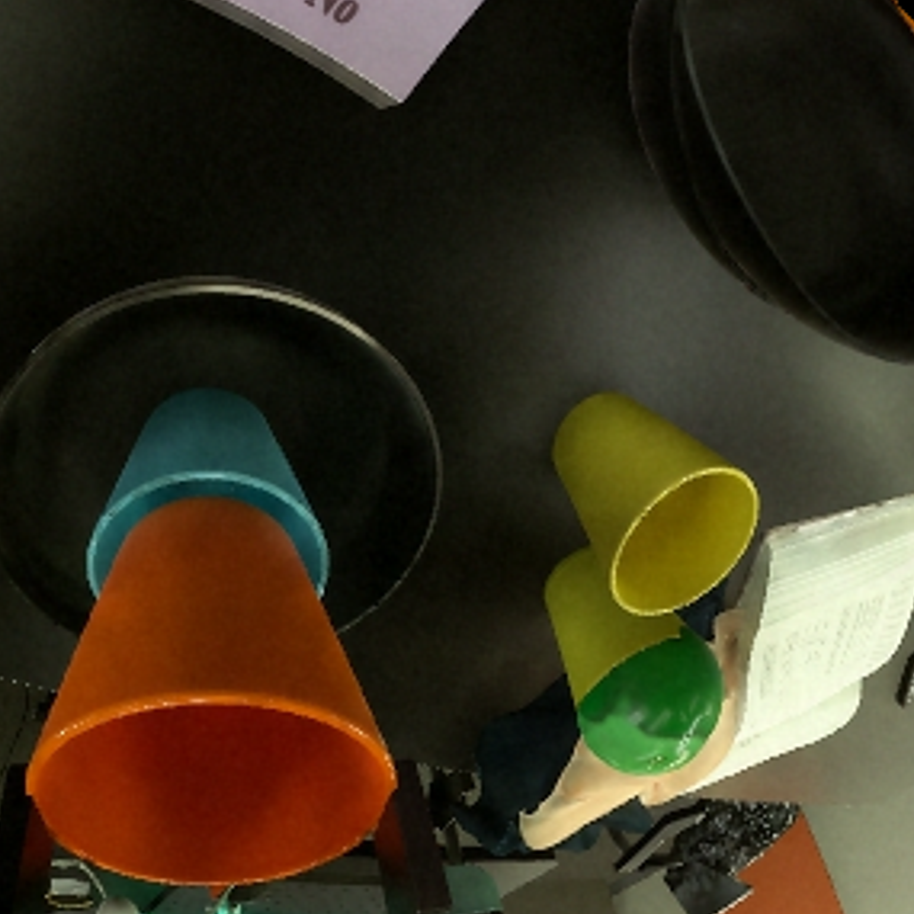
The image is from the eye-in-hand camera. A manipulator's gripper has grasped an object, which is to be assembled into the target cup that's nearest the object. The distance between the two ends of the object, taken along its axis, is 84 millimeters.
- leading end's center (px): (207, 570)
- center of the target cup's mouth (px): (208, 575)
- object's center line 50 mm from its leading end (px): (209, 695)
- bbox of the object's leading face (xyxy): [118, 493, 296, 635]
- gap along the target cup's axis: 6 mm
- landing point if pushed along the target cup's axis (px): (207, 557)
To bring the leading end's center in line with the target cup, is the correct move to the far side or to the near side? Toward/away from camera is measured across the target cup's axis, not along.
far side
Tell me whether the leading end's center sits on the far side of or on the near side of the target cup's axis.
near side
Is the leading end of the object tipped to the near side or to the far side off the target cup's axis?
far side
